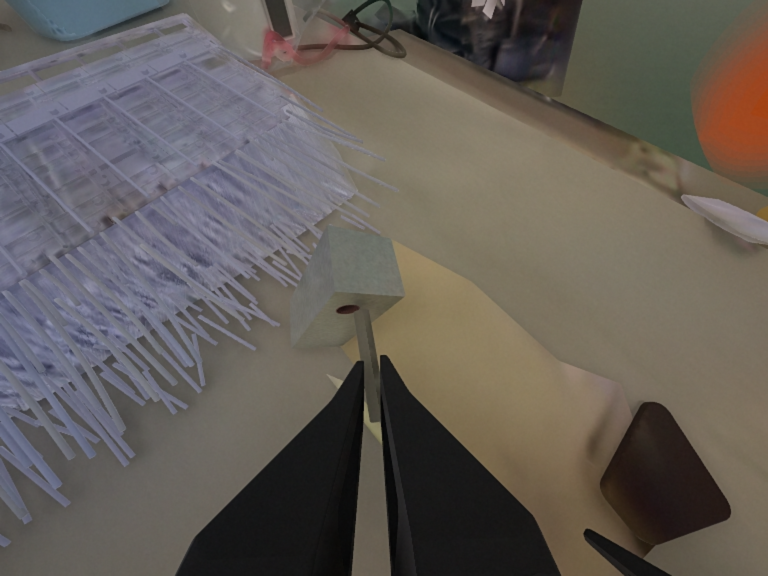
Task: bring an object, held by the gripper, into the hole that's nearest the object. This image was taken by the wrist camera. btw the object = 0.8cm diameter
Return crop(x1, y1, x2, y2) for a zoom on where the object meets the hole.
crop(300, 280, 420, 400)
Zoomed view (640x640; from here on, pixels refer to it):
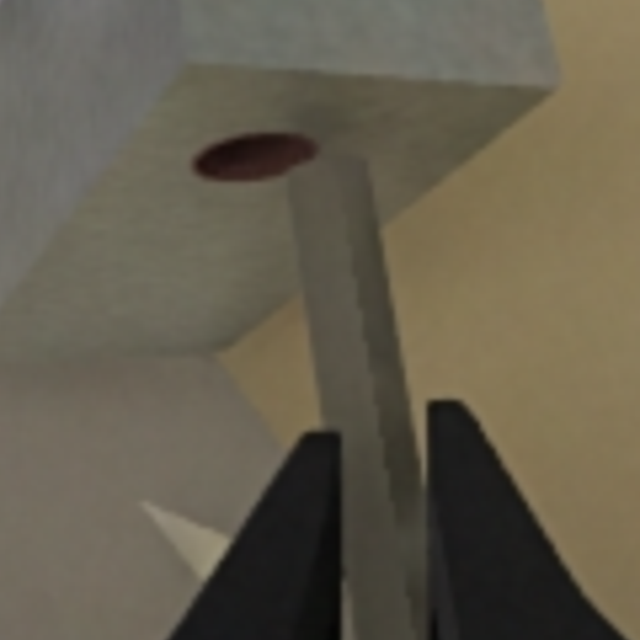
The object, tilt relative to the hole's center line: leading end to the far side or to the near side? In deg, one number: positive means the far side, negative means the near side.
-7
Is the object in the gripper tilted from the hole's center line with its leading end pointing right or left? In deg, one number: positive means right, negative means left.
0
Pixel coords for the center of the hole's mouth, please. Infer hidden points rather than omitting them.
(254, 158)
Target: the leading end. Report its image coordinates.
(325, 166)
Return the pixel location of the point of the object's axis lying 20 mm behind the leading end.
(361, 382)
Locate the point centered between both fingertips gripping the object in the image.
(385, 470)
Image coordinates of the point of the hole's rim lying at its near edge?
(250, 136)
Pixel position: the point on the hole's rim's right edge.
(310, 149)
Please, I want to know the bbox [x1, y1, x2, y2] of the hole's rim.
[197, 134, 310, 180]
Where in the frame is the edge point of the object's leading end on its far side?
(326, 177)
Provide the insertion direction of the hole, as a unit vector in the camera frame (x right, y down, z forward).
[-0.19, -0.88, 0.43]
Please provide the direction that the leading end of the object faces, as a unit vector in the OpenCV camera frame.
[-0.19, -0.93, 0.32]
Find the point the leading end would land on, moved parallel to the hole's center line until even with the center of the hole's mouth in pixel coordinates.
(321, 137)
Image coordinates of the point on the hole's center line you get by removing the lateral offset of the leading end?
(258, 188)
